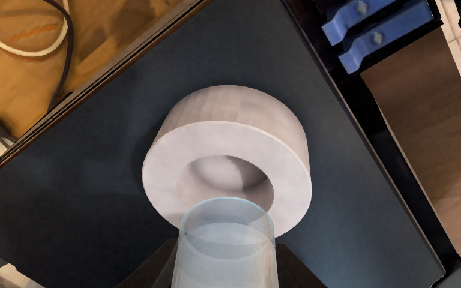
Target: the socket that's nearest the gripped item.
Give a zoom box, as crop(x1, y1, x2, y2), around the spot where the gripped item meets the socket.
crop(90, 50, 320, 280)
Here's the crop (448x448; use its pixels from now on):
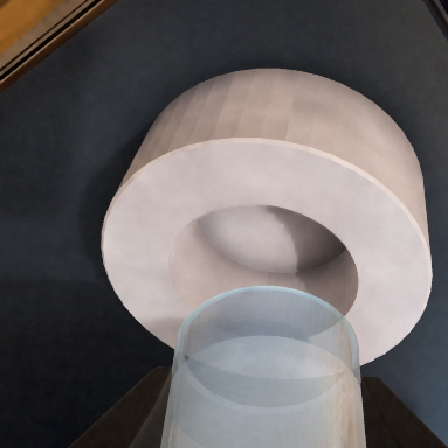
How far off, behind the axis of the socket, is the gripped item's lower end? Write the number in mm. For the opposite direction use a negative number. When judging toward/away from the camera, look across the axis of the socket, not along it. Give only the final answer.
7.2
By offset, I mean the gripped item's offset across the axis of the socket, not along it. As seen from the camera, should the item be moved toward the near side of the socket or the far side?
near
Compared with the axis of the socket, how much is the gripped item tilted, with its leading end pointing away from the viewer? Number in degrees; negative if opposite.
5
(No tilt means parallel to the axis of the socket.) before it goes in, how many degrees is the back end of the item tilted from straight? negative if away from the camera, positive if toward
+5°
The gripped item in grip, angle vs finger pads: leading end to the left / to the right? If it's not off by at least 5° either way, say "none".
none
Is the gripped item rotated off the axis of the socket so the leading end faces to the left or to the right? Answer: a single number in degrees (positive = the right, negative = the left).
-6
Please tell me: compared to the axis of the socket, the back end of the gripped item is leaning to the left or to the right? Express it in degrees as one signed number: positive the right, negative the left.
6
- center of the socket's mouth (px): (262, 278)
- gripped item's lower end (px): (267, 352)
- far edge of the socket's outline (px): (251, 339)
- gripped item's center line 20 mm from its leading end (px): (263, 444)
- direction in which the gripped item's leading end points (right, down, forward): [0.02, -0.54, 0.84]
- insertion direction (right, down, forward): [0.13, -0.60, 0.79]
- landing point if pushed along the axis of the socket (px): (274, 305)
